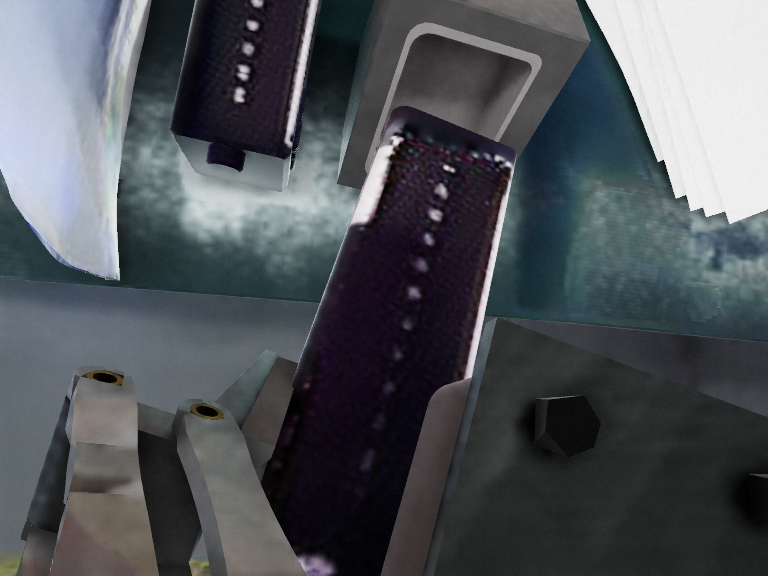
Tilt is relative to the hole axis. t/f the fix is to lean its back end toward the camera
true

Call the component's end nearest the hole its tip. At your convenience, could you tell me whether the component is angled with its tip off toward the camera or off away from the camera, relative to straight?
Toward

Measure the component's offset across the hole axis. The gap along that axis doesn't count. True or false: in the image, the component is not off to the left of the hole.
False

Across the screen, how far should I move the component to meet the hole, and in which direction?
7.4 mm to the right

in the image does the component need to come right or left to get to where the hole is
right

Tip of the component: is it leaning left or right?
Right.

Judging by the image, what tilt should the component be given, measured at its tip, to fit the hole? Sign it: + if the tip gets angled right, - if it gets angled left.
-14°

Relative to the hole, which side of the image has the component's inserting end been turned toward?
Right

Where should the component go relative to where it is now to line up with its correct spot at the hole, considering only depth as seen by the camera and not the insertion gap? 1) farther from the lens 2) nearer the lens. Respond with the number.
2
